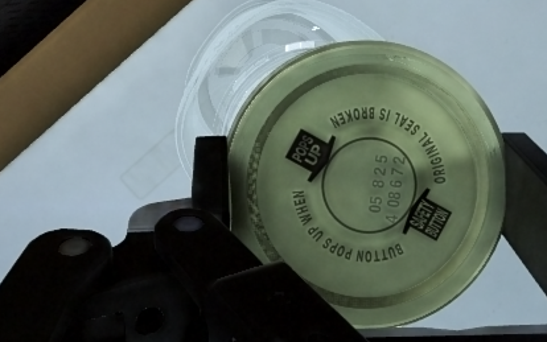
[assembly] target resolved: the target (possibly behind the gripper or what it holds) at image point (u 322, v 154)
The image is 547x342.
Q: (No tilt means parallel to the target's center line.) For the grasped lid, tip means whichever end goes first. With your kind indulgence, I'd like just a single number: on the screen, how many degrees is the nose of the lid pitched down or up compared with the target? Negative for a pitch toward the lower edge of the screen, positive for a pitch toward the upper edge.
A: -5.4°
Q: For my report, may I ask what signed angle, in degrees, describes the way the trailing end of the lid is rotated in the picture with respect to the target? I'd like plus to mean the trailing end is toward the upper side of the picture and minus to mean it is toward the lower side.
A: +5.4°
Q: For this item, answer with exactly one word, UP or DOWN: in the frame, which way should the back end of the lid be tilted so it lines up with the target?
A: DOWN
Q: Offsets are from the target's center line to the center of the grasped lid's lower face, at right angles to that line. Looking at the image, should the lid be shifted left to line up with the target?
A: Yes
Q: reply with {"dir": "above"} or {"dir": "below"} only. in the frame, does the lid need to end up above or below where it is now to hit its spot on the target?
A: {"dir": "below"}
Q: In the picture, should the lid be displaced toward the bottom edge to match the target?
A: Yes
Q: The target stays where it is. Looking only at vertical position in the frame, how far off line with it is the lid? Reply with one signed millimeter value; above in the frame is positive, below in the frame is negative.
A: +1.8 mm
